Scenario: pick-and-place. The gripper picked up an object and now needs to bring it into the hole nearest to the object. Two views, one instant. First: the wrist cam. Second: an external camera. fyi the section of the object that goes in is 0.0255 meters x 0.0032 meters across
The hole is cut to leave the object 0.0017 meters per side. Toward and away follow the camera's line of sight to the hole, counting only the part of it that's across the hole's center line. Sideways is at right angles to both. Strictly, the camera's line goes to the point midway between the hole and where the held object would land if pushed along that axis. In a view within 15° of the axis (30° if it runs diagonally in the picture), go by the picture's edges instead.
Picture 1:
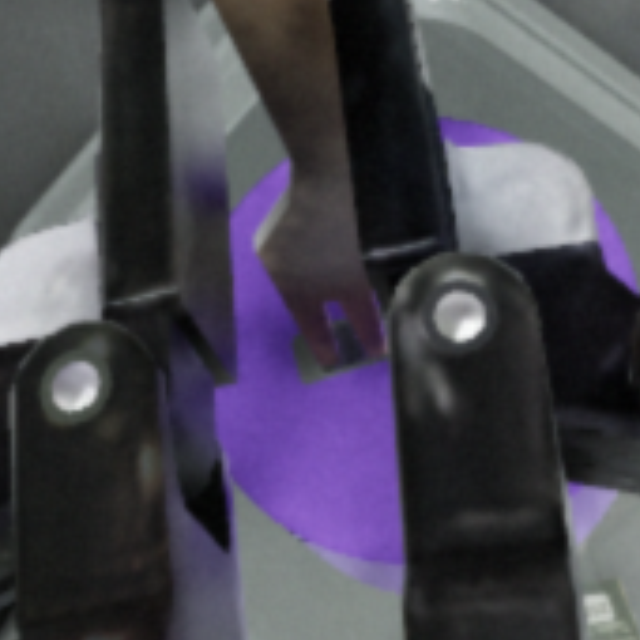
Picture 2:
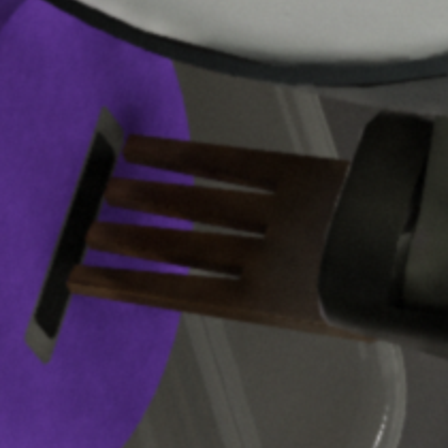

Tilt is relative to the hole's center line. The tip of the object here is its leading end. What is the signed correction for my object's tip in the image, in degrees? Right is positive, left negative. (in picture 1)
2°
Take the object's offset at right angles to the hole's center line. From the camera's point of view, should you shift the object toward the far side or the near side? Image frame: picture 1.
The far side
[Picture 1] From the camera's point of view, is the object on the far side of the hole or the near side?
The near side
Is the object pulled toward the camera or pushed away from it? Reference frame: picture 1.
pulled
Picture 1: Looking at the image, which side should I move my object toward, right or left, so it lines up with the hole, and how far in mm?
Right, 2.3 mm
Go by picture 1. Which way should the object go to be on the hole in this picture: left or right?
right
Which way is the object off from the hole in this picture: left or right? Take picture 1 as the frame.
left
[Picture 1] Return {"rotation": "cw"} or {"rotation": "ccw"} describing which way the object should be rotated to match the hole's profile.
{"rotation": "ccw"}
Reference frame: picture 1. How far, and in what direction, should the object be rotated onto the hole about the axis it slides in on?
7 degrees counterclockwise
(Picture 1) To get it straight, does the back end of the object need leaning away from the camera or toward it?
Toward the camera
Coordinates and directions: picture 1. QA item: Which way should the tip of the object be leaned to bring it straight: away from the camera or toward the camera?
The tip should be leaned 4° away from the camera.
